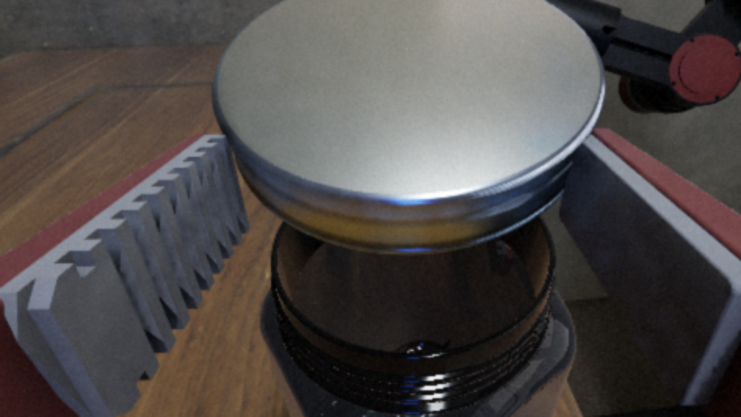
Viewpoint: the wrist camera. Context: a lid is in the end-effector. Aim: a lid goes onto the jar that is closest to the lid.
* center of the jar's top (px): (413, 231)
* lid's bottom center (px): (412, 107)
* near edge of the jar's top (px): (414, 359)
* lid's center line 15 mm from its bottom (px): (411, 53)
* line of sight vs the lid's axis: 50 degrees
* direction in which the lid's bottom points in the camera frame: [0.02, 0.64, 0.77]
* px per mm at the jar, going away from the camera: 2.4
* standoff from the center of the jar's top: 33 mm
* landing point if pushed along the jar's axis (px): (413, 214)
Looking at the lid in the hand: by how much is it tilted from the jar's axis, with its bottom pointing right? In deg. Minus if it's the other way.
1
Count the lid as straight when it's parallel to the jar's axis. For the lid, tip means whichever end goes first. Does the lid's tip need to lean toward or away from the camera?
It needs to lean toward the camera.
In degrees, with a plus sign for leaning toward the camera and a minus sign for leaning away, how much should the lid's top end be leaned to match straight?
-17°
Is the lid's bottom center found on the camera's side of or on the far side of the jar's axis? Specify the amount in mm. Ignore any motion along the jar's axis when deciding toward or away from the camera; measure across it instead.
far side, 8 mm
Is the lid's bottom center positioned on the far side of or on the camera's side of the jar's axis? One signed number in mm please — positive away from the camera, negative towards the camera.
8
